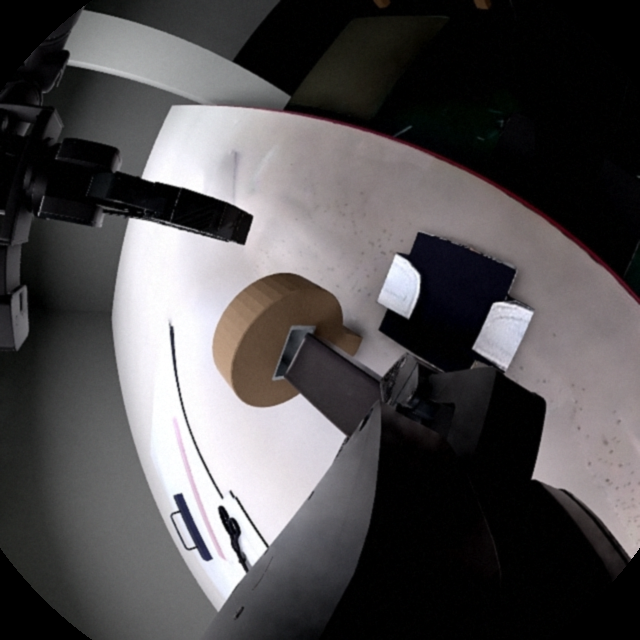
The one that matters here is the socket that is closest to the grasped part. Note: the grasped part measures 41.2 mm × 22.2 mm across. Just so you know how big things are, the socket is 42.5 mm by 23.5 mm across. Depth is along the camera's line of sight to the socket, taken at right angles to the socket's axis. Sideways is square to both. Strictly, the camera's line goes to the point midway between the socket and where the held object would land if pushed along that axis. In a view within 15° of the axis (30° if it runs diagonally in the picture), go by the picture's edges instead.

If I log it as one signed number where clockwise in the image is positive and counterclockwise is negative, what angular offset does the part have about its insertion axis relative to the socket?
12.8°
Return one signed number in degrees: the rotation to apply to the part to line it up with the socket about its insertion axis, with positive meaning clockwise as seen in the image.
-12.8
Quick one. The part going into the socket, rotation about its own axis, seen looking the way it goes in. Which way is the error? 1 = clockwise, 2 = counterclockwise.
1
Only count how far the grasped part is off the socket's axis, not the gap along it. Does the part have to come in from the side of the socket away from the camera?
Yes
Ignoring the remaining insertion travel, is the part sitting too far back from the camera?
Yes.
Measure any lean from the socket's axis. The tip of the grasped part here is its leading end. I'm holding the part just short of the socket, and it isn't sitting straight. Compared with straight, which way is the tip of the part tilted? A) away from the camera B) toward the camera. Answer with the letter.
A
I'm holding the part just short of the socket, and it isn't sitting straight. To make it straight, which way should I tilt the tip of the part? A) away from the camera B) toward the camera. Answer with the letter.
B
